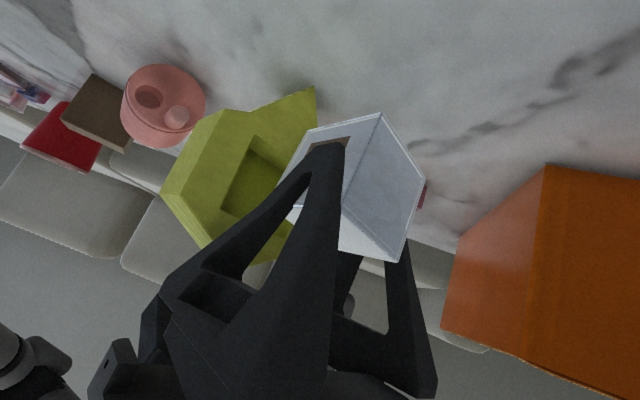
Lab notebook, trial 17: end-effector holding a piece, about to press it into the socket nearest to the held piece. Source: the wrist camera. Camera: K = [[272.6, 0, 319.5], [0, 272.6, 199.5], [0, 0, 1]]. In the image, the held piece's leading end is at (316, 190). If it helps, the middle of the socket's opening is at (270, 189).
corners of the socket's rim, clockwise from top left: (254, 133), (310, 174), (284, 239), (218, 209)
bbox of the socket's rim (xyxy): [218, 133, 310, 239]
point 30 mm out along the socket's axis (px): (304, 190)
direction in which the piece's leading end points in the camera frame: [-0.68, -0.03, 0.73]
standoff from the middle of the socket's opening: 31 mm
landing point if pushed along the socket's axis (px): (280, 189)
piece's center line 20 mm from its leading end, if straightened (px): (346, 191)
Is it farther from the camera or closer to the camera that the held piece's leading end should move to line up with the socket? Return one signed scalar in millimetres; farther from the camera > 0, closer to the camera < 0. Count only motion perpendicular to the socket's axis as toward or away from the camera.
-7
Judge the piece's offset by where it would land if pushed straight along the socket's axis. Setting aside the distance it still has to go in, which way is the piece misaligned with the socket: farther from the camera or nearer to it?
Farther
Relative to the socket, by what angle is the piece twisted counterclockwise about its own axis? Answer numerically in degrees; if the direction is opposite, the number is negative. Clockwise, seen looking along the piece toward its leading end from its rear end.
-7
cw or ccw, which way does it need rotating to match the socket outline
ccw
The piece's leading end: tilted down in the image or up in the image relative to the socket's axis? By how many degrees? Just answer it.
1° down
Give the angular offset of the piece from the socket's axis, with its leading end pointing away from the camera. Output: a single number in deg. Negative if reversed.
+1
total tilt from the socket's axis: 1°
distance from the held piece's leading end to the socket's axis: 7 mm
